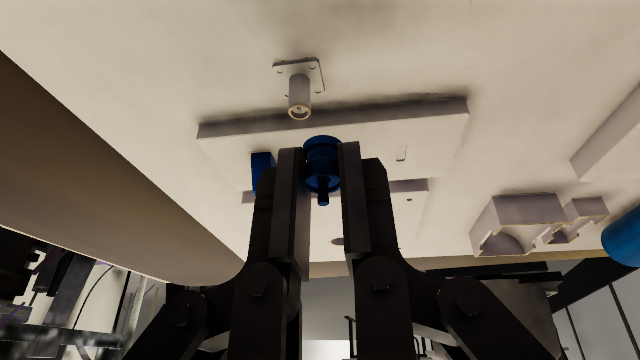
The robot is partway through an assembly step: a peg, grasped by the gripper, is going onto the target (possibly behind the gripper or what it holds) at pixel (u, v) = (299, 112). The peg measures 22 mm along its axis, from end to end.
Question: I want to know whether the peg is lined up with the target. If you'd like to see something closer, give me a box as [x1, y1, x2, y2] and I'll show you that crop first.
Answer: [240, 100, 380, 240]
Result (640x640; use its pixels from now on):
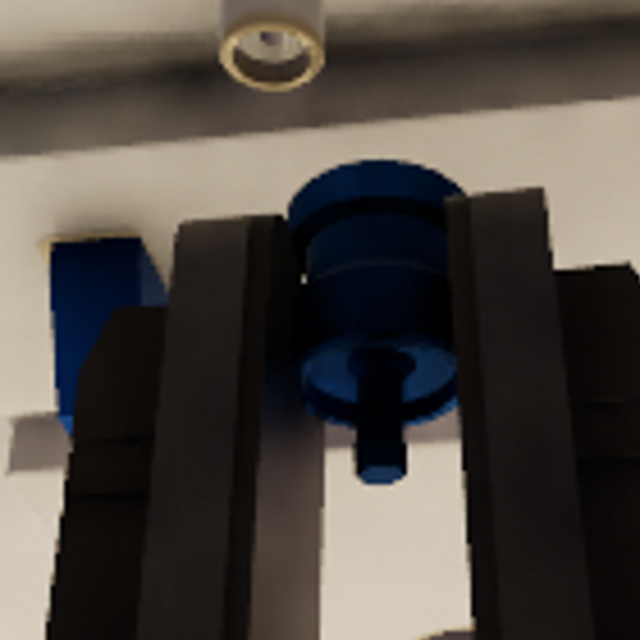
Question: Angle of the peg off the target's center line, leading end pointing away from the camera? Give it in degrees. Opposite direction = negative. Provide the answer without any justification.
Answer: 1
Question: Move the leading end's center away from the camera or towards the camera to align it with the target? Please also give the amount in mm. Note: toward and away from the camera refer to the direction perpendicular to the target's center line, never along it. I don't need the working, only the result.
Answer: 1.3 mm towards
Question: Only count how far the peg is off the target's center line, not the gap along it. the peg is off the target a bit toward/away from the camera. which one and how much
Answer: away, 1.3 mm
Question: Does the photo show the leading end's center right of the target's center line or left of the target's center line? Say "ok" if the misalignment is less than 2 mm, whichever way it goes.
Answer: right
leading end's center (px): (380,212)
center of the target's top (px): (270,58)
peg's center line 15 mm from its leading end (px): (382,386)
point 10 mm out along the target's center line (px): (267,162)
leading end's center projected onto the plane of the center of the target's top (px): (379,71)
